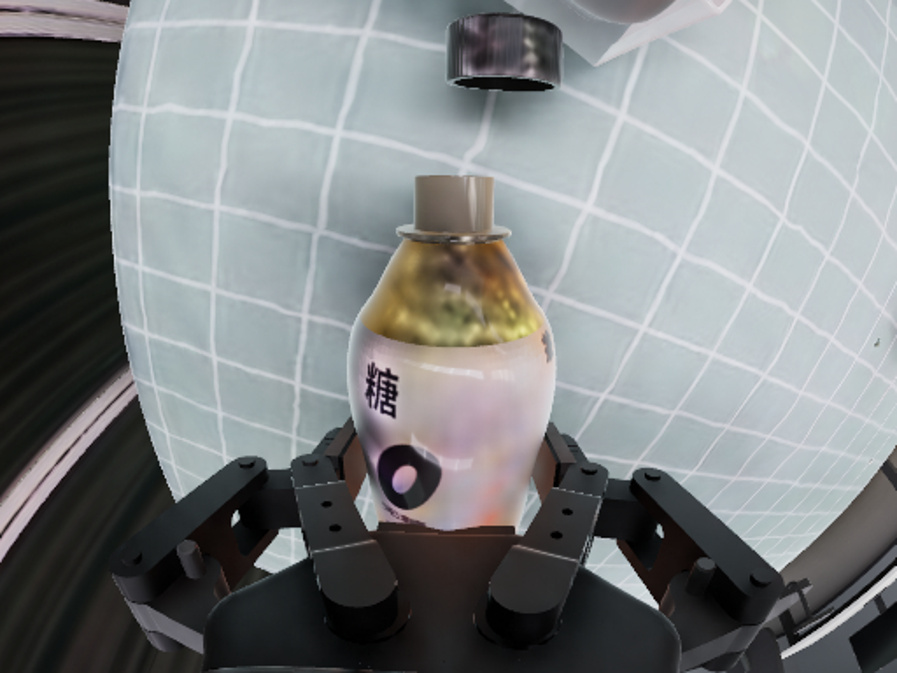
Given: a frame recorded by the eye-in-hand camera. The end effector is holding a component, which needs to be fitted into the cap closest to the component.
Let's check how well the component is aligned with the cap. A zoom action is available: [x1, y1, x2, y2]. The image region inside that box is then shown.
[260, 10, 690, 440]
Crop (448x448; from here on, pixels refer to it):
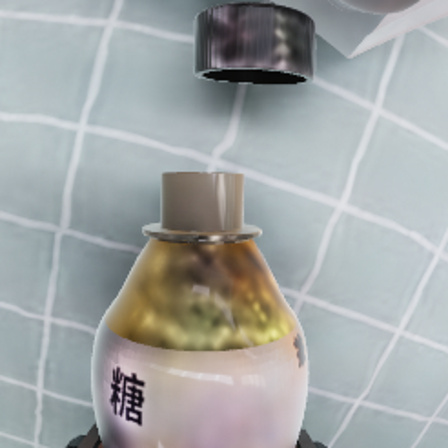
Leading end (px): (202, 172)
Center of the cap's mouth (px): (254, 76)
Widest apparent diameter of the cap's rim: 106 px
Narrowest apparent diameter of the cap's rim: 14 px
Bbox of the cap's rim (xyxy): [201, 68, 307, 83]
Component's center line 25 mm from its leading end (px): (201, 264)
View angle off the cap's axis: 82 deg
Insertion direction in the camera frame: [0.00, -0.87, -0.49]
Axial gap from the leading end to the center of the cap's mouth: 27 mm
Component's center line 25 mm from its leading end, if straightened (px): (201, 261)
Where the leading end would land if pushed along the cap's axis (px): (203, 73)
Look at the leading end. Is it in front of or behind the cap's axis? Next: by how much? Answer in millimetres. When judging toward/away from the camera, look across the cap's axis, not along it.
Unclear from this view: probably between 15 mm in front and 0 mm. A closer look or another angle would help.
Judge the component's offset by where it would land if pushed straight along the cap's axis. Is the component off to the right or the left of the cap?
It's off to the left.
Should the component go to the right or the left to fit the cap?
It should go to the right.
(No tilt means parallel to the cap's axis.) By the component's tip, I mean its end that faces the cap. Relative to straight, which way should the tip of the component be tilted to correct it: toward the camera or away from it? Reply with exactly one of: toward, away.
toward
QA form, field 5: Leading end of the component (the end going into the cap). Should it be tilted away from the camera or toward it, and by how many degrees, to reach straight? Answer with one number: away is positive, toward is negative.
-6°
